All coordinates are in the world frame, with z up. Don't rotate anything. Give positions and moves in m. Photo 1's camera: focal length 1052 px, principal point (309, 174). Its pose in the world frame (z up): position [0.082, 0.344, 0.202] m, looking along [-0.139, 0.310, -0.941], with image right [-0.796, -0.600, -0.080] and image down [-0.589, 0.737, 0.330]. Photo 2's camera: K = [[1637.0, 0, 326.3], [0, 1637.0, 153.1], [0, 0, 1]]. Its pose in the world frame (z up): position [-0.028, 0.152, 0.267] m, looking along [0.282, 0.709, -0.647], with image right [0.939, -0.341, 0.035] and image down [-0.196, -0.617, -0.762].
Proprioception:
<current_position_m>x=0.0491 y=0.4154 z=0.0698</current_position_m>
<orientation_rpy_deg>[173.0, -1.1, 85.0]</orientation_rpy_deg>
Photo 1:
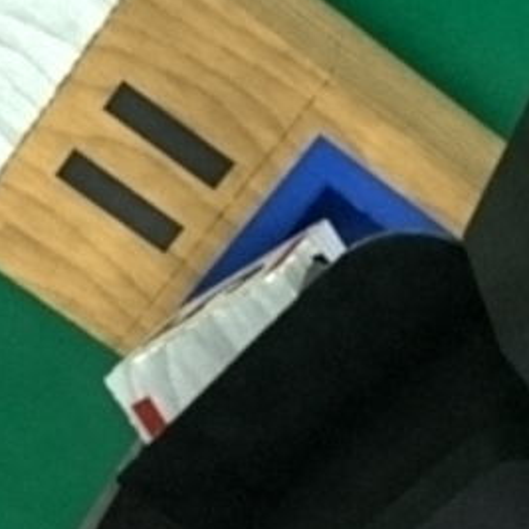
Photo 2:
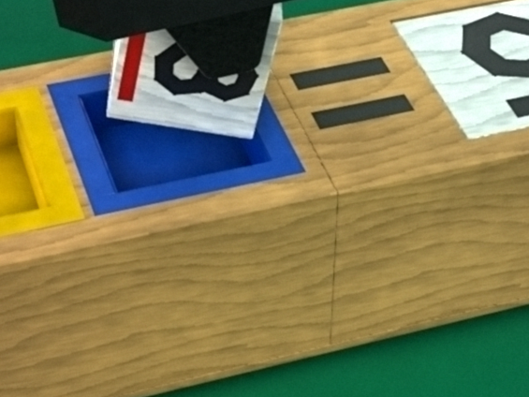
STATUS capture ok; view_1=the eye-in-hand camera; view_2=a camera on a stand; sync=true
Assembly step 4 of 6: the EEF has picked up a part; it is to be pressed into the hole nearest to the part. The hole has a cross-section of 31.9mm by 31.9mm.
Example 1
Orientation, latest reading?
[173.0, -1.1, 85.0]
